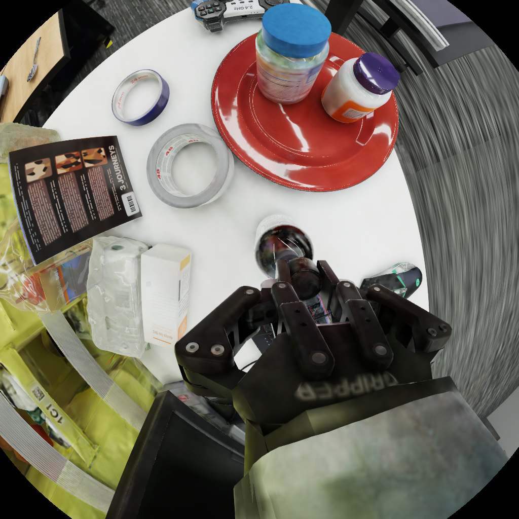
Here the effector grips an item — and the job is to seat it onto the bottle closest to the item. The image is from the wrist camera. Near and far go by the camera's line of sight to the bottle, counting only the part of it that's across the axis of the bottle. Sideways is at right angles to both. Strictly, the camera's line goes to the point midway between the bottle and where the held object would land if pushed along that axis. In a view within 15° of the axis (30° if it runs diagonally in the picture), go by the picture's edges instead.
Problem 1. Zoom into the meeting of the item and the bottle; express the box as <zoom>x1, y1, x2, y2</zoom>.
<zoom>240, 220, 340, 320</zoom>
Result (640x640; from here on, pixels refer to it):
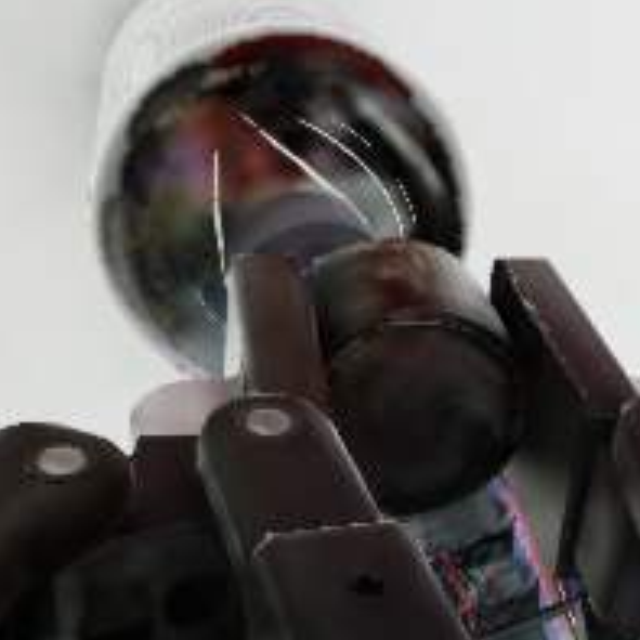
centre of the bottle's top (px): (318, 306)
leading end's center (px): (382, 337)
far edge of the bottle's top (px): (349, 380)
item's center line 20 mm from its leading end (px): (414, 422)
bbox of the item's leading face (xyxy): [273, 236, 490, 431]
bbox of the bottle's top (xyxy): [231, 222, 405, 386]
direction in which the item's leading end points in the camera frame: [-0.01, -0.41, 0.91]
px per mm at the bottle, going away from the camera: 7.4
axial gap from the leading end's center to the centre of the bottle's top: 0.008 m
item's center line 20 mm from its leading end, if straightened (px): (414, 405)
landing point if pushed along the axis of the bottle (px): (371, 313)

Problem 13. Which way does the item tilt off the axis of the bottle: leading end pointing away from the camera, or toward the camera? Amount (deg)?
toward, 6°

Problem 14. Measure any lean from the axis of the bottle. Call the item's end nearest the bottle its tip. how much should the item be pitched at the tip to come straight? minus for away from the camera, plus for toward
-6°

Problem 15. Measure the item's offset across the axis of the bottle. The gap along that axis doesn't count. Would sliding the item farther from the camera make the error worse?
Yes
